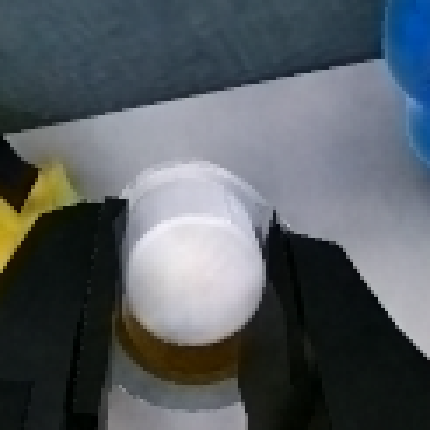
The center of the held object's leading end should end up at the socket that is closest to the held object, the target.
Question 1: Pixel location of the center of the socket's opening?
[198, 304]
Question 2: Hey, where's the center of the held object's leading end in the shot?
[185, 231]
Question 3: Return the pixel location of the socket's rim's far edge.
[209, 372]
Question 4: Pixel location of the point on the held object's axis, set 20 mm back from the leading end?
[194, 275]
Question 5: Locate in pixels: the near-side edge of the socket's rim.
[185, 232]
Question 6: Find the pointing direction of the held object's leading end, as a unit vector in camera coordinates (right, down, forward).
[-0.12, -0.38, 0.92]
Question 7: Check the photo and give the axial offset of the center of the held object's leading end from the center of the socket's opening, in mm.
1.9 mm
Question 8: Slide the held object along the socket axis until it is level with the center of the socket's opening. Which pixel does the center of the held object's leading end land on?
[185, 229]
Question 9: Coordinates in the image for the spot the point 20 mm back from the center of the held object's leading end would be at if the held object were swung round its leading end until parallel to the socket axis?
[190, 261]
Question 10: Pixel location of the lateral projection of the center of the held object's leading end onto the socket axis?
[198, 308]
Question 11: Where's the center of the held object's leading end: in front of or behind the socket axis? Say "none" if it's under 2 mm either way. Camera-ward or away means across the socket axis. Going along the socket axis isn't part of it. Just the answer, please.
in front
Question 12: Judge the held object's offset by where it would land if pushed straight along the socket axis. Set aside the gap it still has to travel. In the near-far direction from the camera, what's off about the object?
It's too near the camera.
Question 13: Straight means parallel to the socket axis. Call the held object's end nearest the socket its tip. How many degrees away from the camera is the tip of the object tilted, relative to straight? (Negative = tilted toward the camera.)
-6°
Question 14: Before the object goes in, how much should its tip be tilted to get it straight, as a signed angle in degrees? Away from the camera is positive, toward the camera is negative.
+6°
